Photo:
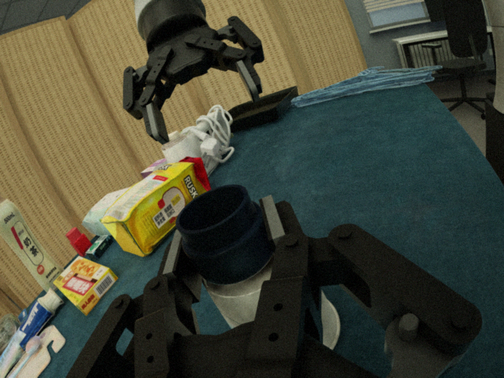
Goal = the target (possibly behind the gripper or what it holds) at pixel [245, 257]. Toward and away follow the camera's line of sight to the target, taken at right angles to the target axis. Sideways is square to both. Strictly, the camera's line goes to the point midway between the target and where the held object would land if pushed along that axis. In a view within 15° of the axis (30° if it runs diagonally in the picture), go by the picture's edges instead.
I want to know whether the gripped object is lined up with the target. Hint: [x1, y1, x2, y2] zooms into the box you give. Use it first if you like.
[180, 170, 340, 330]
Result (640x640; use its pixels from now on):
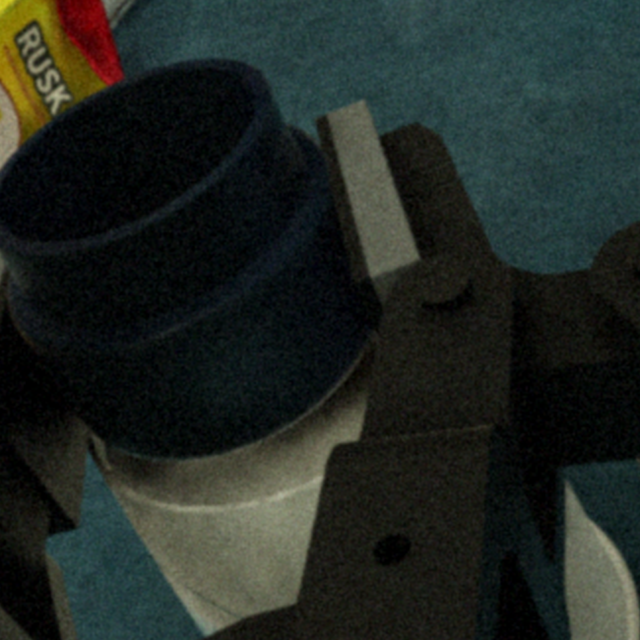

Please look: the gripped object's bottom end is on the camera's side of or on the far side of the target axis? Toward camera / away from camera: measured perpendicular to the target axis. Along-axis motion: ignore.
Camera's side

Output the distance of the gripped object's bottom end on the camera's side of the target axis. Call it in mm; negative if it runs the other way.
2.6

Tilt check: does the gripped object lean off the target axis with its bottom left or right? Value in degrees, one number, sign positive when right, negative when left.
-1

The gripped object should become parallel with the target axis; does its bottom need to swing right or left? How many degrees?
Right, 1°

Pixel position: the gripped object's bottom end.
(228, 340)

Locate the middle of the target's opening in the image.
(261, 349)

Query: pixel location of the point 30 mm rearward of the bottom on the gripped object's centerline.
(124, 154)

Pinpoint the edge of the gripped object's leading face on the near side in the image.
(284, 438)

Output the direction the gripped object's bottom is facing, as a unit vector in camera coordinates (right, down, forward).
[0.36, 0.82, 0.44]

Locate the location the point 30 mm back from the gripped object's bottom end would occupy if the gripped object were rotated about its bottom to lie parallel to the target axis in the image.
(119, 154)

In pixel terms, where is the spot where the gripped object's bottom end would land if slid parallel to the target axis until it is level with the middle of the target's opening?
(246, 372)
